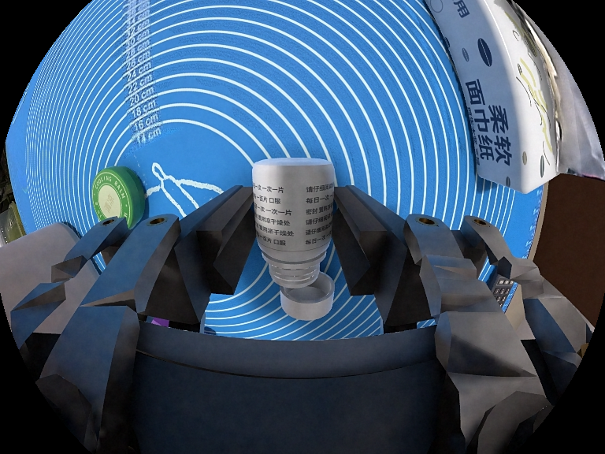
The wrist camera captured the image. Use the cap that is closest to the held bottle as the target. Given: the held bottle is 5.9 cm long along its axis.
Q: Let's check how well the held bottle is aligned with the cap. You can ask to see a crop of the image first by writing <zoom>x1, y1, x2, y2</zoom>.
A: <zoom>180, 130, 430, 380</zoom>
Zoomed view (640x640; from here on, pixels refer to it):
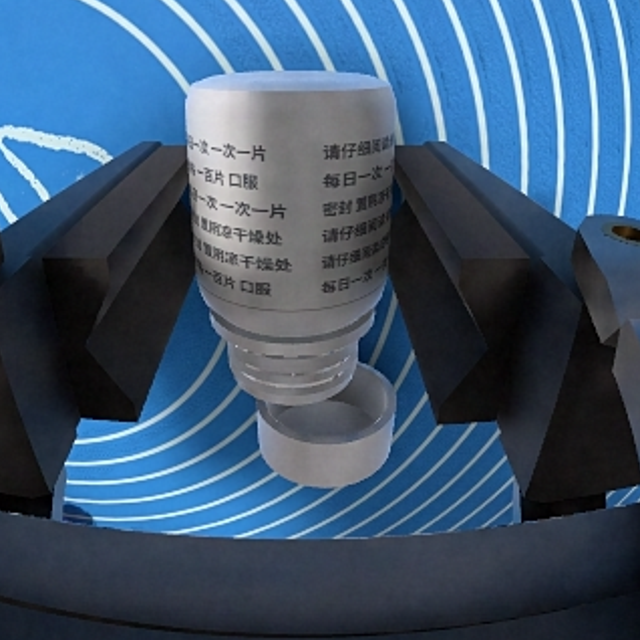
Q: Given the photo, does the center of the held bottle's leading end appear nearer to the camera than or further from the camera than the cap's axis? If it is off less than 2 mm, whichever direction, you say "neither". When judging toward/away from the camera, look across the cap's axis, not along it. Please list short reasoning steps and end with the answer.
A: Leading end at (293, 368), cap at (326, 394)
Gap along the axis ≈ 10.1 mm
Pushed straight in, it lands at (293, 405)
Its miss has a component of 11.4 px nearer to the camera
Scale that way ≈ 2.82 px/mm
Offset = 11.4 / 2.82 = 4.0 mm
Final answer: nearer
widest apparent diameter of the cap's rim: 122 px
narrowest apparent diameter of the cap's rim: 76 px
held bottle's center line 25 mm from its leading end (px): (291, 258)
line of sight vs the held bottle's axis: 55°
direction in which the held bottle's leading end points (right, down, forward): [-0.01, 0.93, 0.38]
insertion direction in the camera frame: [-0.01, 0.92, 0.40]
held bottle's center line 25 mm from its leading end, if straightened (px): (292, 259)
